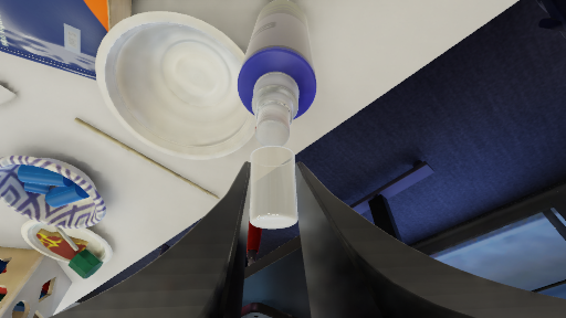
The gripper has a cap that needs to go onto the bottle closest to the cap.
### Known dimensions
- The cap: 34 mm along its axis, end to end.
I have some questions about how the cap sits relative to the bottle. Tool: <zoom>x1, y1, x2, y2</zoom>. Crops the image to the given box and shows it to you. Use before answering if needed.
<zoom>190, 70, 350, 230</zoom>
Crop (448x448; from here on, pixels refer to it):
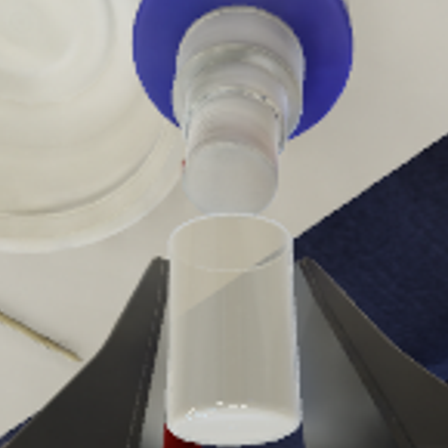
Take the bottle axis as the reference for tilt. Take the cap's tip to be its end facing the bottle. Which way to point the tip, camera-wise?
Away from the camera.
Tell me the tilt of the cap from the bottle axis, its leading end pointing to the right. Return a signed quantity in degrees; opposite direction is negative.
-5
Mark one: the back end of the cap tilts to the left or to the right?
right
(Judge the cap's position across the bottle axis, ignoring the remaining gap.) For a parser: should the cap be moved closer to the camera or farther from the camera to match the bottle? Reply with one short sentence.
It should be moved closer to the camera.
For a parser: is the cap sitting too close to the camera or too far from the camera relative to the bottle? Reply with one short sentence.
It is too far from the camera.
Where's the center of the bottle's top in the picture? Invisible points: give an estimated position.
(229, 185)
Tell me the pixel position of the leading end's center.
(230, 243)
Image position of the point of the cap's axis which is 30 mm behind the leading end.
(233, 406)
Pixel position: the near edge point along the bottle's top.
(232, 143)
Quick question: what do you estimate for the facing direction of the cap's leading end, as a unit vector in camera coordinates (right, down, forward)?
[-0.03, -0.88, 0.47]
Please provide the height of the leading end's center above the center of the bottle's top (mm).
6.2 mm
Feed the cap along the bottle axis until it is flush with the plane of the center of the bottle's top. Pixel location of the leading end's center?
(231, 222)
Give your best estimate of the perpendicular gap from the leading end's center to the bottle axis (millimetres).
8.5 mm
